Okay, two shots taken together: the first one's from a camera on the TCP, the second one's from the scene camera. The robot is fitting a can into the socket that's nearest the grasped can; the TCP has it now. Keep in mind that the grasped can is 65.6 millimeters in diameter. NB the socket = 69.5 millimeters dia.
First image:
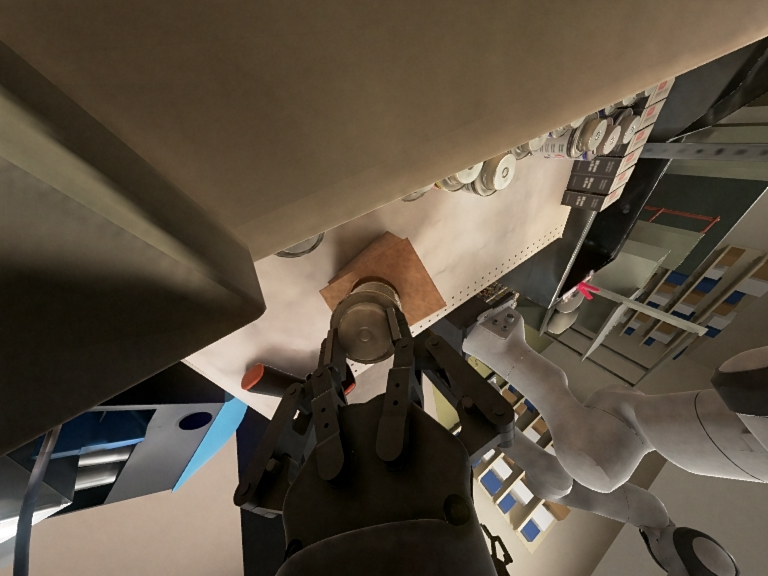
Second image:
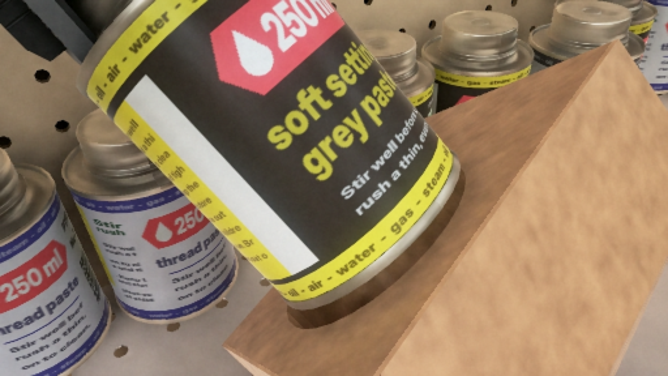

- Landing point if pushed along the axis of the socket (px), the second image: (379, 238)
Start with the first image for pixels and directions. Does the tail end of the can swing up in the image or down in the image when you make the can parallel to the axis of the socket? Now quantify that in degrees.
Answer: 0.4° down
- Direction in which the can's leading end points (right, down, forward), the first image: [0.04, -0.13, 0.99]
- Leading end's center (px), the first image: (374, 308)
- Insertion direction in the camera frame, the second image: [0.65, 0.72, 0.22]
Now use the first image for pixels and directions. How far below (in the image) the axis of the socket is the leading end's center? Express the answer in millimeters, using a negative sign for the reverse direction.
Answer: 4
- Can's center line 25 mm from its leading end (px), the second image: (313, 163)
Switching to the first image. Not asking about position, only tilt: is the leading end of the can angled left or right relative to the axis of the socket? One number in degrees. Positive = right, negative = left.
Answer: -0.5
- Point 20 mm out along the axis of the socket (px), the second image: (328, 192)
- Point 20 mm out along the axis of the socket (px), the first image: (370, 307)
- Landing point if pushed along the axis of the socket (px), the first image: (374, 307)
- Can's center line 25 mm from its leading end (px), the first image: (372, 313)
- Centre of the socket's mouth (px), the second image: (370, 239)
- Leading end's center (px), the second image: (368, 225)
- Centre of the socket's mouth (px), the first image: (372, 304)
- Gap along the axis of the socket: 5 mm
